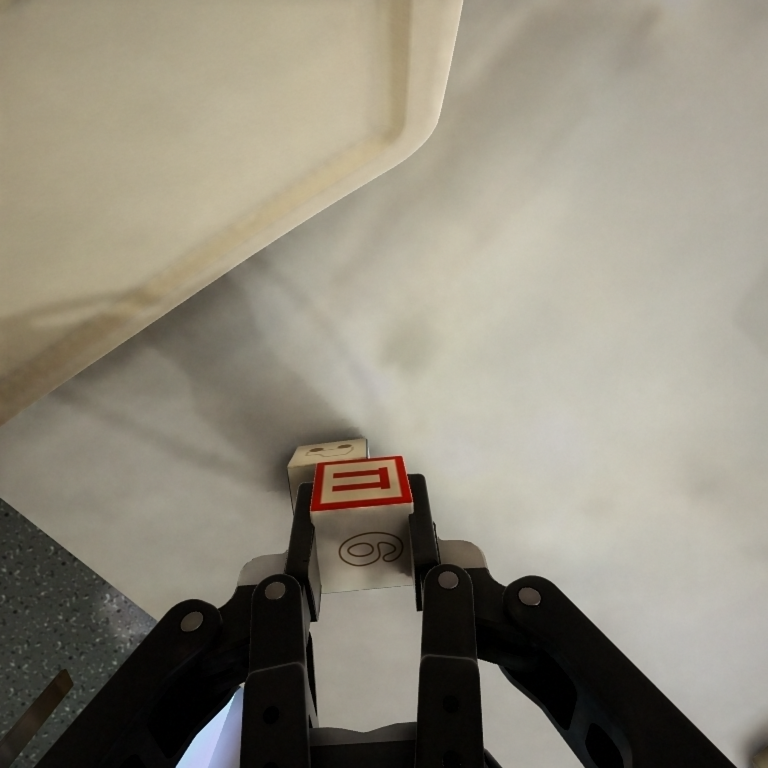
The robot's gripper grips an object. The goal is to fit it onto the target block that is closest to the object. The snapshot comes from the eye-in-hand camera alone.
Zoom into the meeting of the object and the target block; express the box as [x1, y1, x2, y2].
[210, 330, 460, 580]
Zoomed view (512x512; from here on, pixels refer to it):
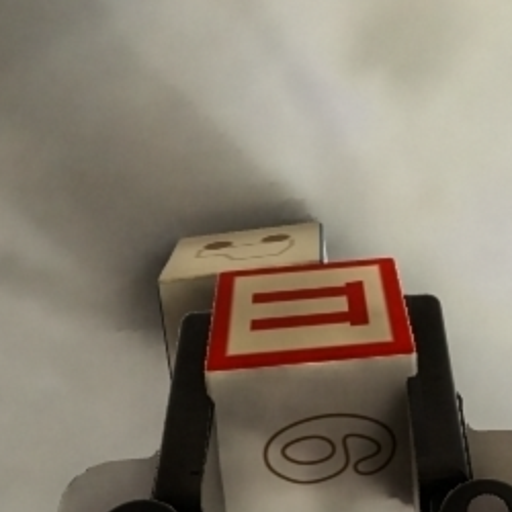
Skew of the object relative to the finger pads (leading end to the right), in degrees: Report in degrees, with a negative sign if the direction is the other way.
-2
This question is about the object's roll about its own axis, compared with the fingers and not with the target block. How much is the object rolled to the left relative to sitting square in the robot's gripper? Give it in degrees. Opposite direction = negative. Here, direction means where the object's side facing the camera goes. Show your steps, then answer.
Across its leading end, its midline runs from (226, 347) to (398, 332)
Square in the fingers, that would run from (226, 347) to (398, 332)
So it's rolled about 0°
Answer: 0
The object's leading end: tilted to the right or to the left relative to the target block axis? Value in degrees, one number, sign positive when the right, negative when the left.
-3
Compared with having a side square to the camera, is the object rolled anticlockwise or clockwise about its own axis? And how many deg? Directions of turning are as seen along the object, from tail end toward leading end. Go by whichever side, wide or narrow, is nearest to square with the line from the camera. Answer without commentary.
Anticlockwise, 2°
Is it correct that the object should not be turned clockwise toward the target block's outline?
Yes
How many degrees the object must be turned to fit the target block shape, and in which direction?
3° counterclockwise
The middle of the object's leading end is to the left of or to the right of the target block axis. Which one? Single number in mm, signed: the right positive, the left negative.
10.8
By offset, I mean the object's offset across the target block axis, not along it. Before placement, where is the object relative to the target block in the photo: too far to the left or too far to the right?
It's too far to the right.
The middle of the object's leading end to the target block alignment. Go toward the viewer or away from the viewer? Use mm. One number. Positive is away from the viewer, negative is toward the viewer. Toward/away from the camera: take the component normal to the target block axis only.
5.2
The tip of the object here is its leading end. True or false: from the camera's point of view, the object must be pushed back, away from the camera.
True
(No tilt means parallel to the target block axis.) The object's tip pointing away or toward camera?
toward
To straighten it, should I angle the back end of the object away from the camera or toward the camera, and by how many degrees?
Toward the camera, 11 degrees
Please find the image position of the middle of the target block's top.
(249, 350)
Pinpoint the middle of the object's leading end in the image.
(312, 340)
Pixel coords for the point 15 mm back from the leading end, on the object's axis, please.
(315, 390)
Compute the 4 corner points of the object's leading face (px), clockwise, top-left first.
(217, 269), (394, 254), (402, 406), (234, 421)
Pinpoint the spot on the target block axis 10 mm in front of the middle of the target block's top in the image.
(245, 372)
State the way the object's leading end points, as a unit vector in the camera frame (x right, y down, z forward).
[-0.07, -0.31, 0.95]
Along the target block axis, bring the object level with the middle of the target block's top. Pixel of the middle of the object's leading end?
(313, 328)
